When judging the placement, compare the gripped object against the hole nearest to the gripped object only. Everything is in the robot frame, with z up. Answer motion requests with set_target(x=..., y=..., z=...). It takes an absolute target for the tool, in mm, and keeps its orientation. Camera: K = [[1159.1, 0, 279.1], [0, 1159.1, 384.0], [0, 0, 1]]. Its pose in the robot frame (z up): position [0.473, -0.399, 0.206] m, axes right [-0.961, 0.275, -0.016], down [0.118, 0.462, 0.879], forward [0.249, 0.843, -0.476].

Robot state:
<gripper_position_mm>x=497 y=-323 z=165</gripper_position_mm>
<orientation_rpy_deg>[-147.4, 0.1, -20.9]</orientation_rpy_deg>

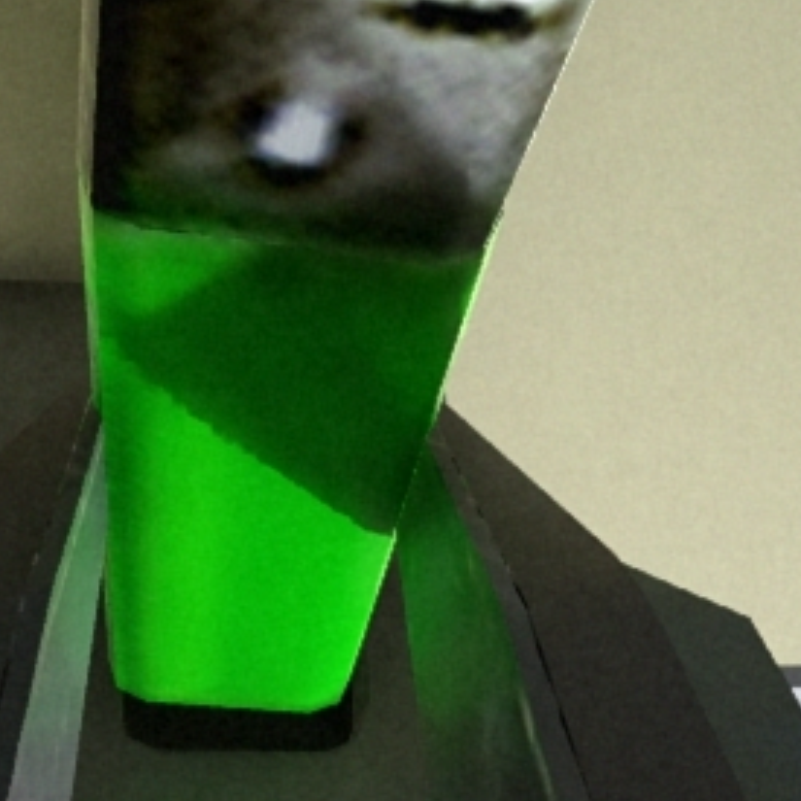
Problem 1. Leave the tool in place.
set_target(x=497, y=-323, z=165)

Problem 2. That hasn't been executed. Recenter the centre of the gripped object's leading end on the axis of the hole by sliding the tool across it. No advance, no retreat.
set_target(x=495, y=-322, z=166)
